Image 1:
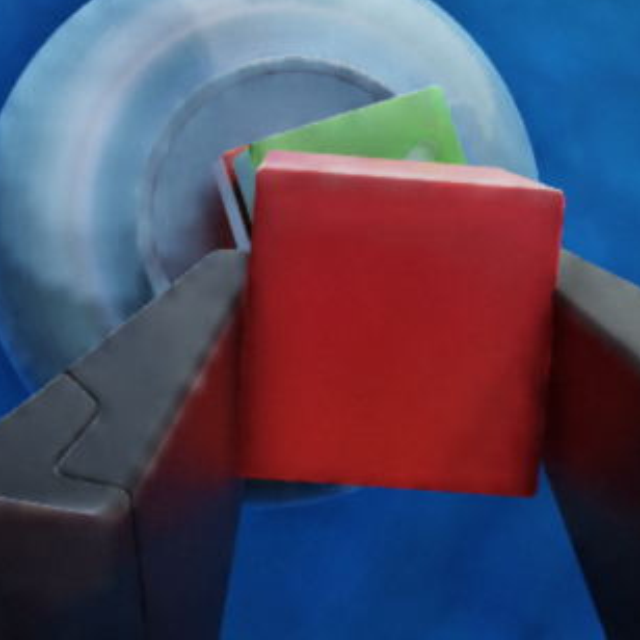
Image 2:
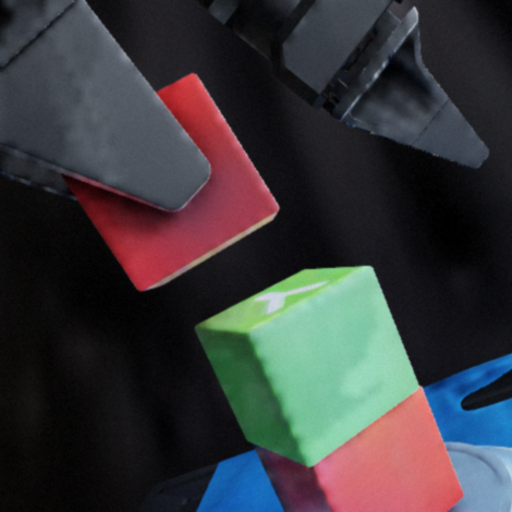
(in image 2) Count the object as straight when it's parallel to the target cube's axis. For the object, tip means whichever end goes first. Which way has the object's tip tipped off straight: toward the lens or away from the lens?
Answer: Toward the lens, by 8°.
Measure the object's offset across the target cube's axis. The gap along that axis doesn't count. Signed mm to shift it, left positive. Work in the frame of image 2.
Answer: -8.4 mm
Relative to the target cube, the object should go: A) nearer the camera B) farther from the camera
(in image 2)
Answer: A
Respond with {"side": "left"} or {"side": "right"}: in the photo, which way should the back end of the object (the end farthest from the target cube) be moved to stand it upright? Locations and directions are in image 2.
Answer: {"side": "right"}
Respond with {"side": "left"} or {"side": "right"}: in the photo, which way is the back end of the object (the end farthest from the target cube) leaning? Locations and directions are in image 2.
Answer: {"side": "left"}
